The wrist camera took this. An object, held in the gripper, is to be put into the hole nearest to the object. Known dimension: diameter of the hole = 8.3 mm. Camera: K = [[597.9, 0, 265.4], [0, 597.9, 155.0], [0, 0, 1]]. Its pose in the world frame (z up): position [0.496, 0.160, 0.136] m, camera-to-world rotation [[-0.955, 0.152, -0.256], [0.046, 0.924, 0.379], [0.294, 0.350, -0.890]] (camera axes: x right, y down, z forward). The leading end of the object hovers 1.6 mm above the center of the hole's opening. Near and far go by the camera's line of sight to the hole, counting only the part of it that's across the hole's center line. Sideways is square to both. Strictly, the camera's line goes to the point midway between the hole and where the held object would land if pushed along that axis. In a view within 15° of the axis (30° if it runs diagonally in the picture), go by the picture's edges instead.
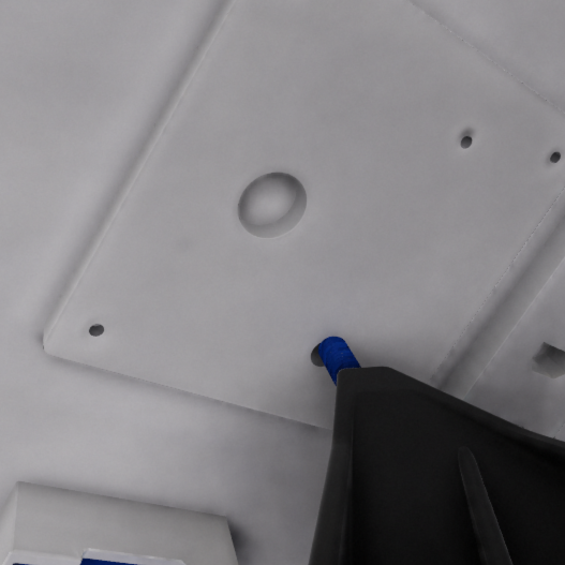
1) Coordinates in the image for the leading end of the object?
[332, 348]

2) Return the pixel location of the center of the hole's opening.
[325, 354]

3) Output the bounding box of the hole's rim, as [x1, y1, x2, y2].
[311, 341, 339, 366]

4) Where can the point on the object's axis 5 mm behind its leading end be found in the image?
[338, 358]

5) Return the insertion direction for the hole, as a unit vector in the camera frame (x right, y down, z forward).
[-0.29, -0.35, 0.89]

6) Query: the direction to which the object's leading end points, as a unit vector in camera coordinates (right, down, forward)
[-0.22, -0.25, 0.94]

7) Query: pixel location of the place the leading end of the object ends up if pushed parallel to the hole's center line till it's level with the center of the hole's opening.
[329, 344]

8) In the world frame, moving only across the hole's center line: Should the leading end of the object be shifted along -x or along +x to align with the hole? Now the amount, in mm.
+x, 1.3 mm

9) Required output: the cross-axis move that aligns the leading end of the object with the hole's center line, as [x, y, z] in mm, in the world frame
[1.3, 2.9, 0.0]

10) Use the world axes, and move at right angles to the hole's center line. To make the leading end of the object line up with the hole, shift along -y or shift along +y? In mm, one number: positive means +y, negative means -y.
+2.9

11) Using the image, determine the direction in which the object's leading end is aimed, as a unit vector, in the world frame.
[-0.07, 0.12, -0.99]

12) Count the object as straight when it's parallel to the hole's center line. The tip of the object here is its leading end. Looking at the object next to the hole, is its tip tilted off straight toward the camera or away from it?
Its tip is tilted off away from the camera.

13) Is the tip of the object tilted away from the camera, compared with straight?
Yes

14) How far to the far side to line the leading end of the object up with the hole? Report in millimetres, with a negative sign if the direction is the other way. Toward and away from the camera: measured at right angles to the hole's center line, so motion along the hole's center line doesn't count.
+2.1

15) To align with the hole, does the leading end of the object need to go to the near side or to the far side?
Far side

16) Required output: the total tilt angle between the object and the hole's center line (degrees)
8°
